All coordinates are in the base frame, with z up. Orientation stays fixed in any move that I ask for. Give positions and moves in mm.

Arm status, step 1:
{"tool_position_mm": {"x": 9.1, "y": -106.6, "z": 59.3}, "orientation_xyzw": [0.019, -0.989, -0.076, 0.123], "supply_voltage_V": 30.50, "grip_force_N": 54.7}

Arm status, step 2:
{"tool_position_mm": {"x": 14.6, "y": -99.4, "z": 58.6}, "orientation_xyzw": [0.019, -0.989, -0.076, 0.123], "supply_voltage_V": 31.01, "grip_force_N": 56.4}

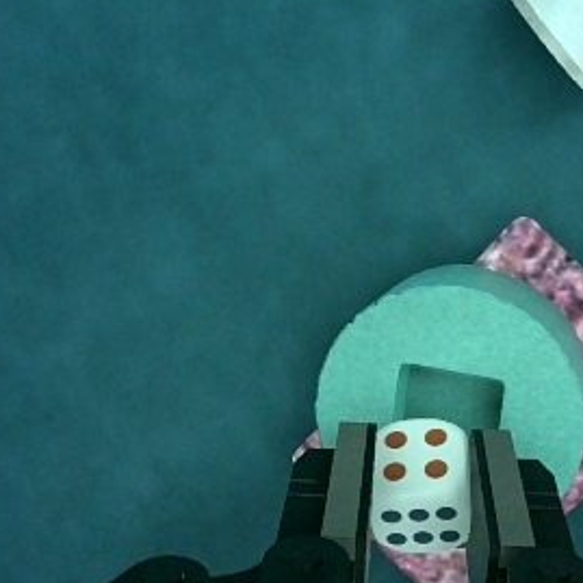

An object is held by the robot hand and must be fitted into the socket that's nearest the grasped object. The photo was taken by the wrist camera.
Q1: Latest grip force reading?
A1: 56.4 N
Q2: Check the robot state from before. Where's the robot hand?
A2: {"x": 14.6, "y": -99.4, "z": 58.6}
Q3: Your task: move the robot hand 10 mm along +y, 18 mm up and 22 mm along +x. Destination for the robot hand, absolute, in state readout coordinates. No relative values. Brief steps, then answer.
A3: Now at {"x": 14.6, "y": -99.4, "z": 58.6}
Move by {"x": 22.0, "y": 10.0, "z": 18.0}
x: 14.6 + 22.0 = 36.6
y: -99.4 + 10.0 = -89.4
z: 58.6 + 18.0 = 76.6
Final answer: {"x": 36.6, "y": -89.4, "z": 76.6}
